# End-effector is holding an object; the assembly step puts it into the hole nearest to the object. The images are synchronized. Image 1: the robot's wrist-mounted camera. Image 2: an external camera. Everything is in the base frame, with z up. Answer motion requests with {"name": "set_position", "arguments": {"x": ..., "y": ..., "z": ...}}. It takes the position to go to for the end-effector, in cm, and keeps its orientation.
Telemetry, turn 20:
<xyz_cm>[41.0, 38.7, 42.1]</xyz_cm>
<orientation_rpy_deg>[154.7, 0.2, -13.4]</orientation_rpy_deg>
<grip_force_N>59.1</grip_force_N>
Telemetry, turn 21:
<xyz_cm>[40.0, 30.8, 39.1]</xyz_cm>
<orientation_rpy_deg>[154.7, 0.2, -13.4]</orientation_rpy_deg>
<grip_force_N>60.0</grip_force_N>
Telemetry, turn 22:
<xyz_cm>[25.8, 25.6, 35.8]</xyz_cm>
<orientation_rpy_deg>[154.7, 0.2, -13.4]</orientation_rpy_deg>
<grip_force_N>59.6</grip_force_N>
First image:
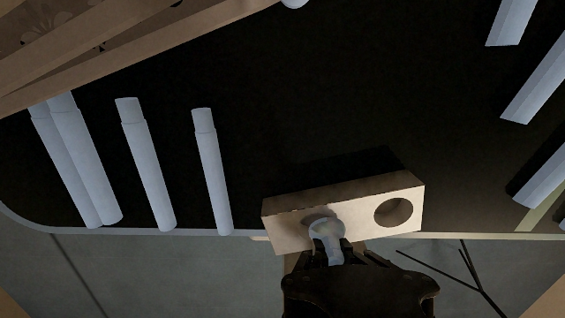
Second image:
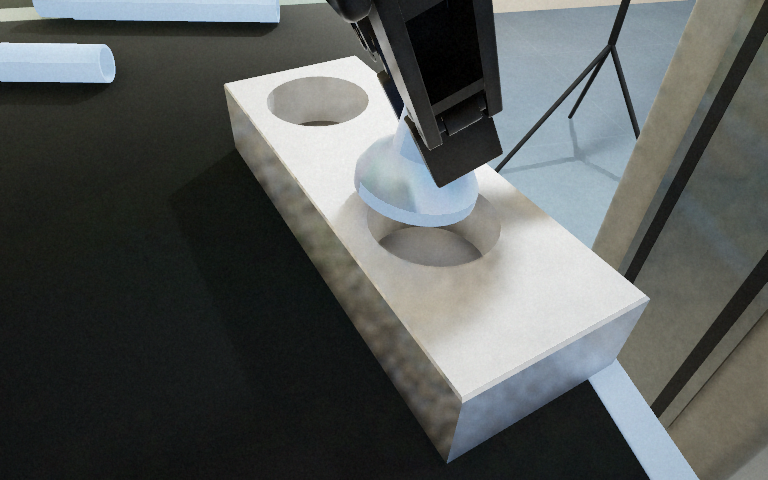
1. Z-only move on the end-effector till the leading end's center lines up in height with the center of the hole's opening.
{"name": "set_position", "arguments": {"x": 25.8, "y": 25.6, "z": 35.4}}

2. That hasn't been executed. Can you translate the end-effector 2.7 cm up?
{"name": "set_position", "arguments": {"x": 25.8, "y": 25.6, "z": 38.5}}

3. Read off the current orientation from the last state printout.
[154.7, 0.2, -13.4]
